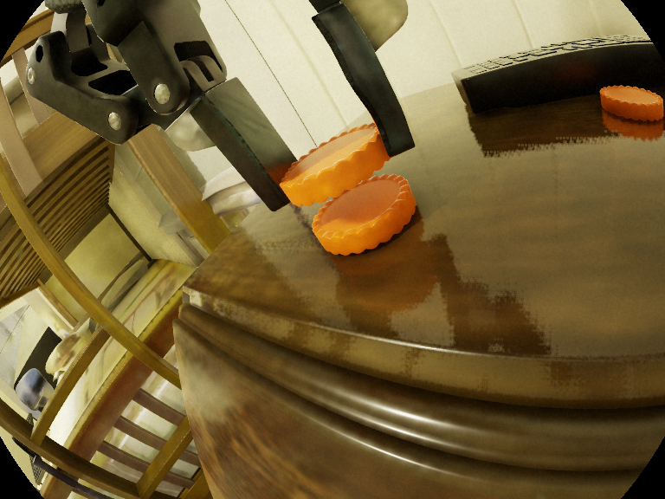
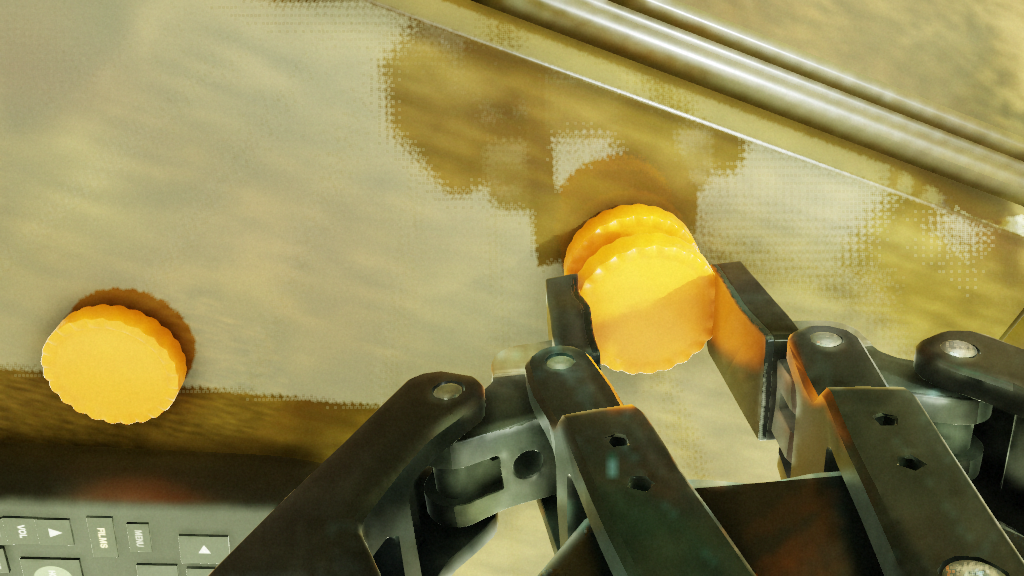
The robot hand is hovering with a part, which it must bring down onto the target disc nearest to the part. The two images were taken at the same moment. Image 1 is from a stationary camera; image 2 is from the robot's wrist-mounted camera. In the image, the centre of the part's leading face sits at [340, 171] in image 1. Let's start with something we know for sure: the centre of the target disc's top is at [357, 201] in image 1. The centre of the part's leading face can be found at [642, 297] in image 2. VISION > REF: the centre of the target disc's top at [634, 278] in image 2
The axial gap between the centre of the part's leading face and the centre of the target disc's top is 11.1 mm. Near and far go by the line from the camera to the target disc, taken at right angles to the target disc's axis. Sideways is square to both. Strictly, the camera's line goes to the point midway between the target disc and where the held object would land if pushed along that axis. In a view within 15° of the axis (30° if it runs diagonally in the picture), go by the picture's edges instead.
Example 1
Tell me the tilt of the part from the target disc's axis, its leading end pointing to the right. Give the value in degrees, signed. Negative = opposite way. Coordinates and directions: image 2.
-1
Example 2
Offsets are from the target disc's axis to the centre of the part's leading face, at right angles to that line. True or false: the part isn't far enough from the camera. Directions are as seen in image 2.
True
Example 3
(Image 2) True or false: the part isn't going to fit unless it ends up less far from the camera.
False
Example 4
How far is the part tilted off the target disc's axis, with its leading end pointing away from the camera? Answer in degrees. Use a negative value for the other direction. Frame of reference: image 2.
1
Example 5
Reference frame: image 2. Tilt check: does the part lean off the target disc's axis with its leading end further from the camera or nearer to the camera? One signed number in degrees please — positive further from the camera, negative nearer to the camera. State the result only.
1
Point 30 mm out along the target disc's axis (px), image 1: [306, 111]
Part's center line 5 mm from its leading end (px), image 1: [332, 156]
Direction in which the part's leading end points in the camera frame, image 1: [0.49, 0.71, 0.51]
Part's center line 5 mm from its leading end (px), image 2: [646, 309]
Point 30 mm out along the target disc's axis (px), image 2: [660, 353]
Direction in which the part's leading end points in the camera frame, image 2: [-0.05, -0.49, 0.87]
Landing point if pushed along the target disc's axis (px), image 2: [633, 272]
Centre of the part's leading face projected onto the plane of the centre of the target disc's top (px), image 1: [358, 203]
